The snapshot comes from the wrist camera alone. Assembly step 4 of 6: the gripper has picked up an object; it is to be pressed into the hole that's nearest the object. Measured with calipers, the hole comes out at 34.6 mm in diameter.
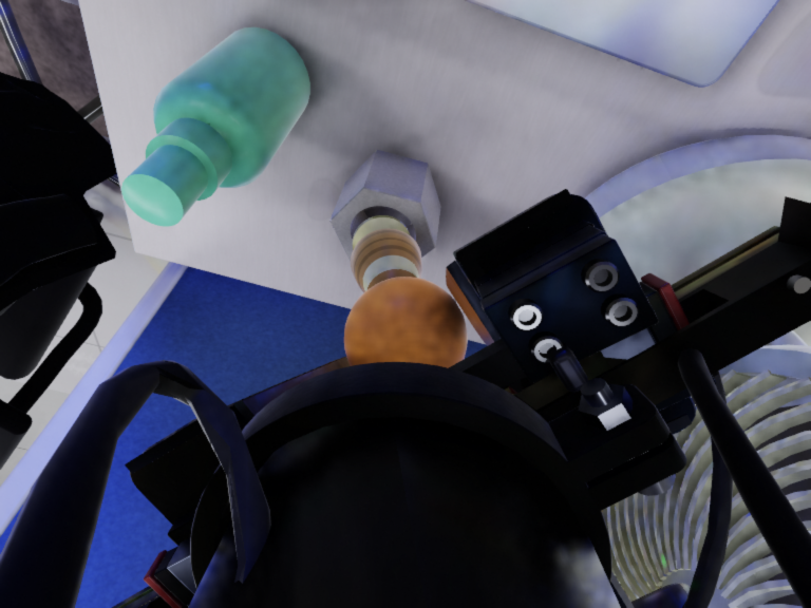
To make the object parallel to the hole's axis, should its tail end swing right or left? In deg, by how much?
left, 12 deg
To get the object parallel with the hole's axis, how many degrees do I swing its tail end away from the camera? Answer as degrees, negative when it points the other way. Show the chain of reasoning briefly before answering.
Leading end at [381, 242]
50 mm back along its center line: [394, 293]
If it were straight, that would be at [363, 312]
The difference has a component of 21.9 px toward the camera
At about 1.62 px/mm, that's 21.9 / 1.62 = 13.5 mm
Its tail end leans asin(13.5 / 50) = 16° that way, so its leading end points away from the camera
Answer: 16
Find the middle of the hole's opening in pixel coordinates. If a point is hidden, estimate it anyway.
[382, 234]
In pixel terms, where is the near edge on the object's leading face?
[387, 215]
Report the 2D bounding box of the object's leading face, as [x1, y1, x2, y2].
[352, 215, 410, 268]
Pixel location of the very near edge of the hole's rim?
[390, 207]
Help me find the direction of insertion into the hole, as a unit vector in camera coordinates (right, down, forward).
[0.13, -0.70, 0.70]
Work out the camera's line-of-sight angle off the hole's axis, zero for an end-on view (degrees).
38 deg
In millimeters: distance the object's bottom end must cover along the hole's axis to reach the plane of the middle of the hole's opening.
7.1 mm
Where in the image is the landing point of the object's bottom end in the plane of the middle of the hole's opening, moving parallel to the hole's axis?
[383, 234]
